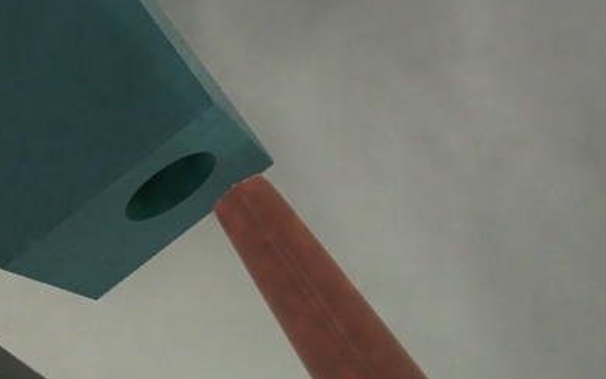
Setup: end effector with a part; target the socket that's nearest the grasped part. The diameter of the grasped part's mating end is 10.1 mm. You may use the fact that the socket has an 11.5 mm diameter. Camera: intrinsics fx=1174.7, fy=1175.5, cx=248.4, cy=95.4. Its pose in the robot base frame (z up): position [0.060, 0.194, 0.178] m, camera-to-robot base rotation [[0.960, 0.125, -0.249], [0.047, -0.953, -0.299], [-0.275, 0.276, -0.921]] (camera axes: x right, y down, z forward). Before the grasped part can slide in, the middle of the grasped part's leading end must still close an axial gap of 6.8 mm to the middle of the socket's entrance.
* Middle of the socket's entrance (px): [171, 186]
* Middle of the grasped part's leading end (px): [233, 184]
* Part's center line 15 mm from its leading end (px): [320, 311]
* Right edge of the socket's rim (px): [214, 155]
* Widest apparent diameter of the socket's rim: 108 px
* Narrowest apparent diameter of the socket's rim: 39 px
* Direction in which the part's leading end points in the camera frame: [-0.56, -0.79, 0.24]
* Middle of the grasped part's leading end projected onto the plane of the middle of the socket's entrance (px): [195, 132]
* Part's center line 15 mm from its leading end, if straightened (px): [321, 306]
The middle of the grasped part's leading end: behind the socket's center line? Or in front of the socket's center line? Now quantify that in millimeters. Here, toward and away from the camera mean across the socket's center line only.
8 mm in front
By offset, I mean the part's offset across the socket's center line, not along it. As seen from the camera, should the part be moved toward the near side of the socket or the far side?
far
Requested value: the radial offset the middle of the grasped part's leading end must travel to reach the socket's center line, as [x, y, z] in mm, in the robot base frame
[-3.9, -8.1, -4.3]
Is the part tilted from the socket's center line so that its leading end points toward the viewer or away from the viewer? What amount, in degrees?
9 degrees toward
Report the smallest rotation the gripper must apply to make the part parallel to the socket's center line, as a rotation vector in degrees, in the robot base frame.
[-6, -4, 5]
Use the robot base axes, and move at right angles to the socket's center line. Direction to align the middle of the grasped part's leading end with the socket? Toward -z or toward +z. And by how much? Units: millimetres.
4 mm -z
